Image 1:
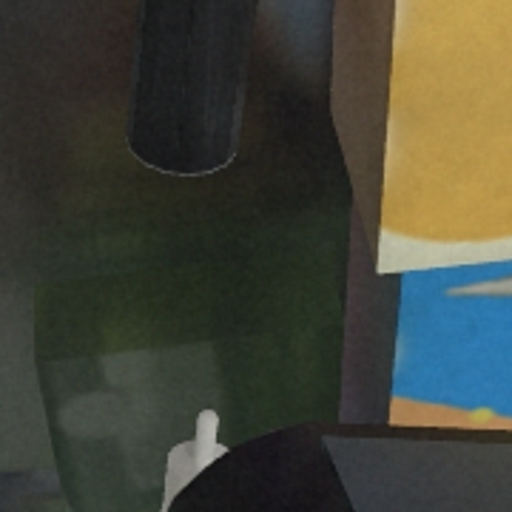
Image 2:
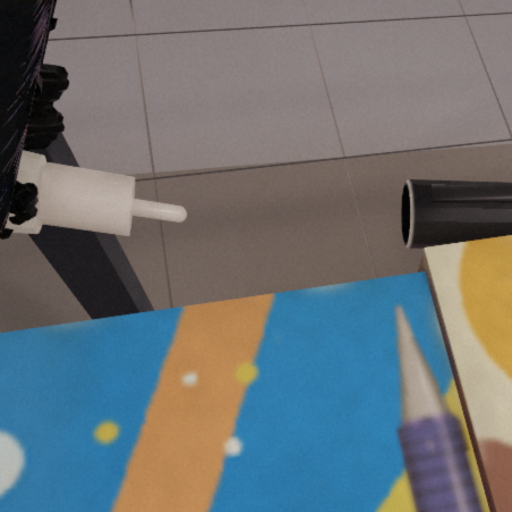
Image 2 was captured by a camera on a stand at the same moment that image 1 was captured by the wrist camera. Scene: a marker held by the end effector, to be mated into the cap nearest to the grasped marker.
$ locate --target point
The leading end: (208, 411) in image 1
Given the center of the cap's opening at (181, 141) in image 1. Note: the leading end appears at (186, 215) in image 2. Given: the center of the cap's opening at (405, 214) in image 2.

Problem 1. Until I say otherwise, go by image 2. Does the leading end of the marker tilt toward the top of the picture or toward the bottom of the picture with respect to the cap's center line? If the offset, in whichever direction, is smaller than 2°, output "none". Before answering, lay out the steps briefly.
Leading end at (186, 215)
10 mm back along its center line: (101, 202)
If it were straight, that would be at (104, 214)
The difference has a component of 12.5 px toward the top of the picture
At about 8.09 px/mm, that's 12.5 / 8.09 = 1.5 mm
Its tail end leans asin(1.5 / 10) = 9° that way, so its leading end points toward the bottom of the picture
Final answer: down

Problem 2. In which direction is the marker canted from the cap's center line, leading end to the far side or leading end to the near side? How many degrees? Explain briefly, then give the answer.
If it were straight, the marker would be seen about 100° from end-on
It's seen about 88° from end-on
Its tail end leans 100 - 88 = 12° to the near side, so its leading end points to the far side
Final answer: far side, 12°

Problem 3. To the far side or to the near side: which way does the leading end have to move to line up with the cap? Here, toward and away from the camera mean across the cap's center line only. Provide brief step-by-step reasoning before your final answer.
Image 2: leading end at (186, 215), cap at (405, 214)
Image 1: leading end at (208, 411), cap at (181, 141)
Let g be the gap along the axis, d the offset away from image 2's camera, and s the offset downward in image 2
s ≈ 0.4 mm
In image 2 it looks 28.6 mm out along the axis: 0.99 g + 0.15 d = 28.6
In image 1 it looks 6.0 mm across the axis (right is positive): -0.67 d + 0.74 s = 6.0
Solving: g = 30.2 mm, d = -8.5 mm
Final answer: far side
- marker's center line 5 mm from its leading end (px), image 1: (204, 449)
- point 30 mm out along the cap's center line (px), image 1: (156, 360)
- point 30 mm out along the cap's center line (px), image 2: (198, 212)
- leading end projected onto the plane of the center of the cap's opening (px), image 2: (414, 216)
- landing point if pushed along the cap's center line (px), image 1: (244, 191)
